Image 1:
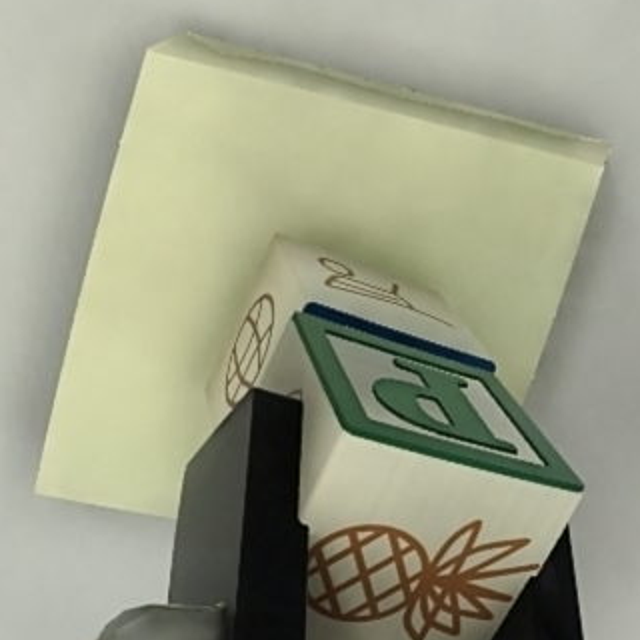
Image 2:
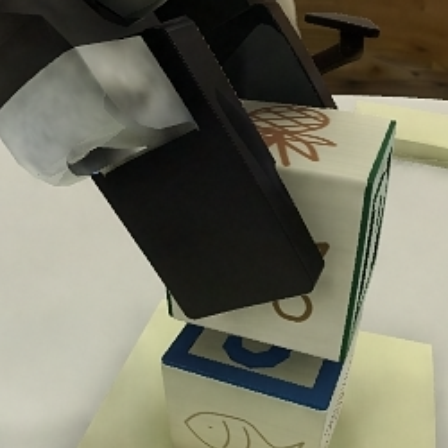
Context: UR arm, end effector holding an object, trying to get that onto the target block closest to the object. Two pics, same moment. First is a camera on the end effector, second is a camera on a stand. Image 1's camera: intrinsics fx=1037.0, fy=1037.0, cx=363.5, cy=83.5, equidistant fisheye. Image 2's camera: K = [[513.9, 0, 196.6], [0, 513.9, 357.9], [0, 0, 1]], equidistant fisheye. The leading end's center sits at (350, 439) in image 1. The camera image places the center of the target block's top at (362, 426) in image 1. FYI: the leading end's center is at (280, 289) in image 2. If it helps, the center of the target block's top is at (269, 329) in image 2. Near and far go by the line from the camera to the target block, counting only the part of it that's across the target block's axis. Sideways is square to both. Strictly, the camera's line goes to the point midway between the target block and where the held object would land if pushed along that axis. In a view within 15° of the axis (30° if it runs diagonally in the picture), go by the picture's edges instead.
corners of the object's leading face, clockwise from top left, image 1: (291, 307), (494, 373), (401, 549), (203, 500)
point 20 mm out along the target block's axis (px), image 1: (401, 504)
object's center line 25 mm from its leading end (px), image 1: (402, 549)
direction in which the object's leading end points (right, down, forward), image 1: [-0.24, -0.19, 0.95]
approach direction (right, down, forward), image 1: [-0.23, -0.18, 0.96]
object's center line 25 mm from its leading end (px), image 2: (286, 156)
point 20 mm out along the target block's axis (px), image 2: (274, 231)
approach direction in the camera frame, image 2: [0.05, 0.73, 0.68]
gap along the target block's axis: 0.006 m
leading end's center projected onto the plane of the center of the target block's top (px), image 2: (279, 317)
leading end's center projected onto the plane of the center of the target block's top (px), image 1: (339, 416)

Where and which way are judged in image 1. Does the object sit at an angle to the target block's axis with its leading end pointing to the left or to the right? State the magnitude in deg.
0 degrees

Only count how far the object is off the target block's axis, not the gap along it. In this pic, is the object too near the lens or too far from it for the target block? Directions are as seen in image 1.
Too near

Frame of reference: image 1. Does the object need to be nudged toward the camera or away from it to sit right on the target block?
Away from it

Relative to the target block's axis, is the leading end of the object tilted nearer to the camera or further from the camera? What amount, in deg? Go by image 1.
nearer, 1 degree

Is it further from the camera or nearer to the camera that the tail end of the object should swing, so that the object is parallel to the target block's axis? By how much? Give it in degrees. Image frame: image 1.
nearer, 1 degree
